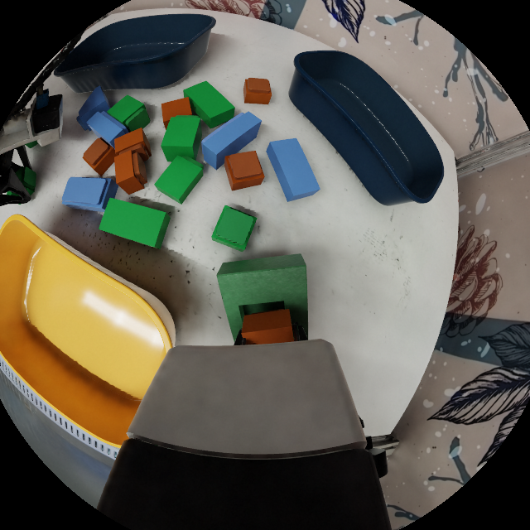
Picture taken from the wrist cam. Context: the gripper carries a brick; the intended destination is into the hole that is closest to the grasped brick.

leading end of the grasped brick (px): (270, 324)
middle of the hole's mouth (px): (264, 321)
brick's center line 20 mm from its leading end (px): (270, 343)
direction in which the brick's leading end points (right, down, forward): [0.01, -0.39, 0.92]
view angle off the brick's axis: 39°
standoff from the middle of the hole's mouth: 0.0036 m
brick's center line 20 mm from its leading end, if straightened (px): (270, 343)
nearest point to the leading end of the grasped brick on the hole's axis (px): (264, 324)
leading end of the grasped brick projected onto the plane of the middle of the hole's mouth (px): (270, 321)
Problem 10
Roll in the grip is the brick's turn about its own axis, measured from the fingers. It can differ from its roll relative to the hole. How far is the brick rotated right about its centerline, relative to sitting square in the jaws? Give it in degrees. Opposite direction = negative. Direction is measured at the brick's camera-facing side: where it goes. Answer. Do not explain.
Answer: -5
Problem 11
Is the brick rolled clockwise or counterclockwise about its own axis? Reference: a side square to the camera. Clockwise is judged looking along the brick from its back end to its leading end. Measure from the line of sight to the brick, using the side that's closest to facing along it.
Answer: counterclockwise
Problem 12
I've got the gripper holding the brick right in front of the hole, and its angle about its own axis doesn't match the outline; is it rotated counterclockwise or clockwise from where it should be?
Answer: It's rotated 4° counterclockwise from where it should be.
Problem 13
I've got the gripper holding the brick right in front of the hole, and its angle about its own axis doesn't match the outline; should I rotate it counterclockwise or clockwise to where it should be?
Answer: Rotate it 4° clockwise.
